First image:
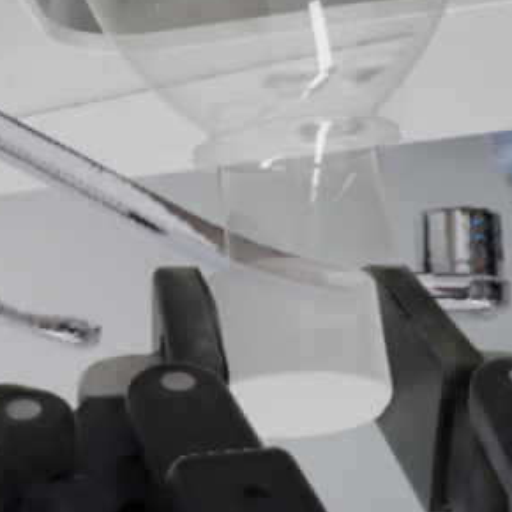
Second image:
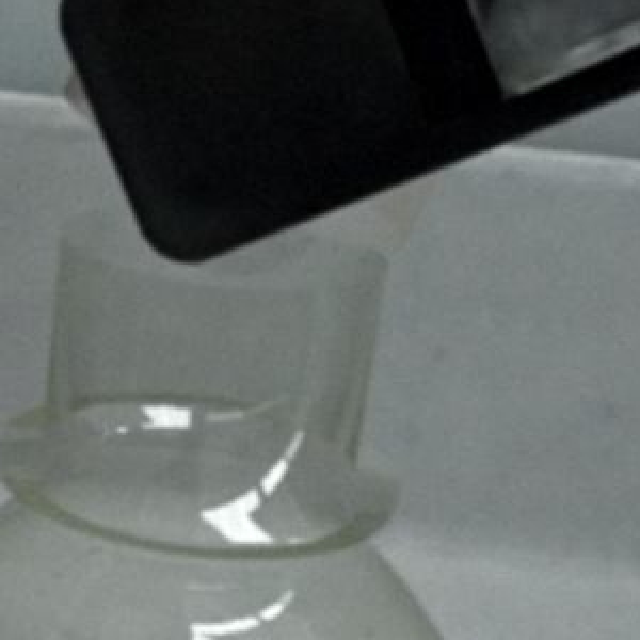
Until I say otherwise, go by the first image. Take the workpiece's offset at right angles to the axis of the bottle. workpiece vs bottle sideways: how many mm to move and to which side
5.4 mm, right
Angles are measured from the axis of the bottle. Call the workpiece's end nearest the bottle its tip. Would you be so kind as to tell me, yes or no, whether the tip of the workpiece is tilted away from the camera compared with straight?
Yes
